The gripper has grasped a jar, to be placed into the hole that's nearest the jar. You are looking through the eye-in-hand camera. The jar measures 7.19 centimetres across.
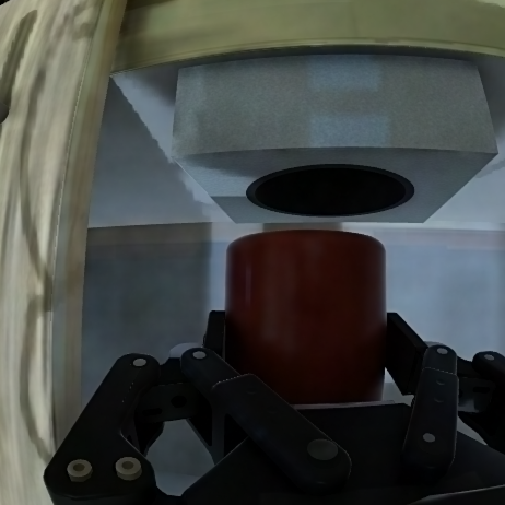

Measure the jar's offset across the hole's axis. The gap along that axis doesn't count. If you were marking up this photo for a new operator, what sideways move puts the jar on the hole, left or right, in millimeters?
Right, 12 mm
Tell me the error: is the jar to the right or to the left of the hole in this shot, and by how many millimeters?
To the left, 12 millimeters
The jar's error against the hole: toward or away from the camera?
Toward
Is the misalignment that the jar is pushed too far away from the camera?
No
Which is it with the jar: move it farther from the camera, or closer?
Move it farther from the camera, 8 mm.
